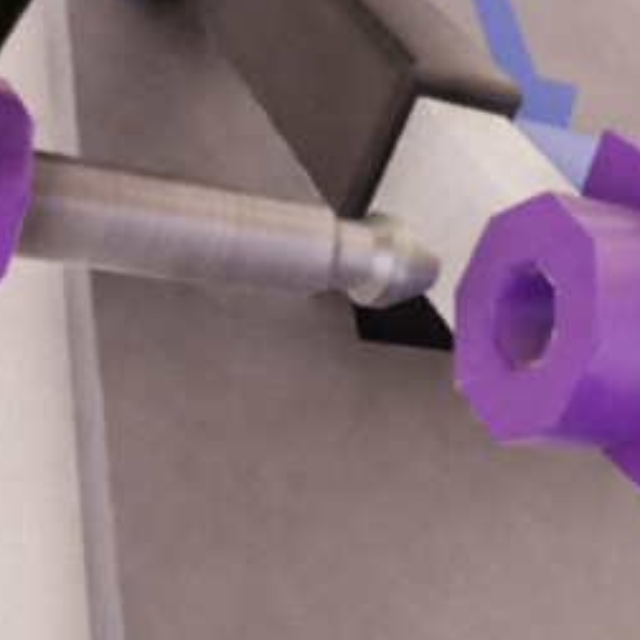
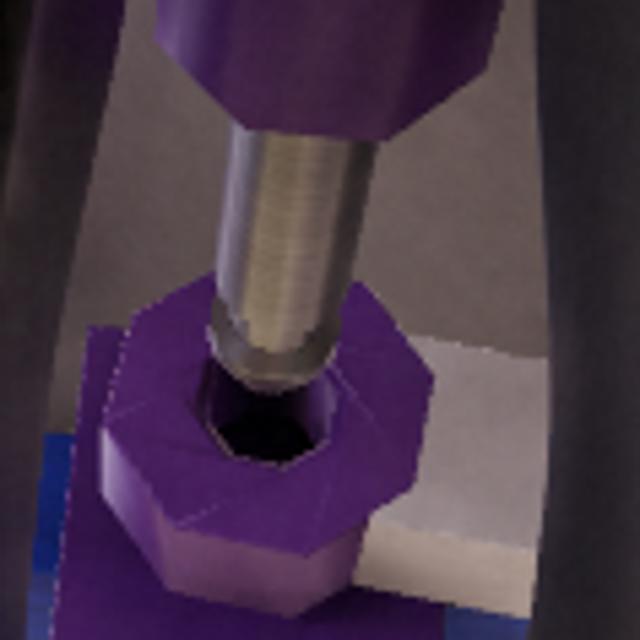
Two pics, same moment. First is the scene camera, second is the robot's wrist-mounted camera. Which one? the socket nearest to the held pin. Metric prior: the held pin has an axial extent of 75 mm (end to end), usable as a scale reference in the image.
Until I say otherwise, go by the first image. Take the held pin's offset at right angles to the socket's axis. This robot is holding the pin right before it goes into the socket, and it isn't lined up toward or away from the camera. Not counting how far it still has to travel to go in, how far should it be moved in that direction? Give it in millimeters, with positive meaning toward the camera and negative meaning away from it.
-1.9 mm

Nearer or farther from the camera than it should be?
nearer

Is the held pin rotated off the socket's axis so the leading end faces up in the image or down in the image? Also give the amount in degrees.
1.3° down
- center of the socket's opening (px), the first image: (521,314)
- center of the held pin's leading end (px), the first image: (430,267)
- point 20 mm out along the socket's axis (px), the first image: (332,292)
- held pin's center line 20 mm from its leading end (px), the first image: (219,234)
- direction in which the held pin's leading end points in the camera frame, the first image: [0.79, 0.20, 0.58]
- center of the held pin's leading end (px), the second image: (268,365)
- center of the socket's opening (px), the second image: (271,402)
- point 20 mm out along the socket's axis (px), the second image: (291,251)
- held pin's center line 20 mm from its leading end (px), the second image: (294,200)
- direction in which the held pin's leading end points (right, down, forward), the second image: [-0.04, 0.65, 0.76]
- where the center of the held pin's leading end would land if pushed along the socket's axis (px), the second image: (258,447)
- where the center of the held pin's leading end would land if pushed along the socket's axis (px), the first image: (537,282)

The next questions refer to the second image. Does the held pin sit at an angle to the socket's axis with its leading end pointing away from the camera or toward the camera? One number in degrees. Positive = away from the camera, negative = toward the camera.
1.0

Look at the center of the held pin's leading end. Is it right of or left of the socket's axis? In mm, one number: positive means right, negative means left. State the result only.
-0.5
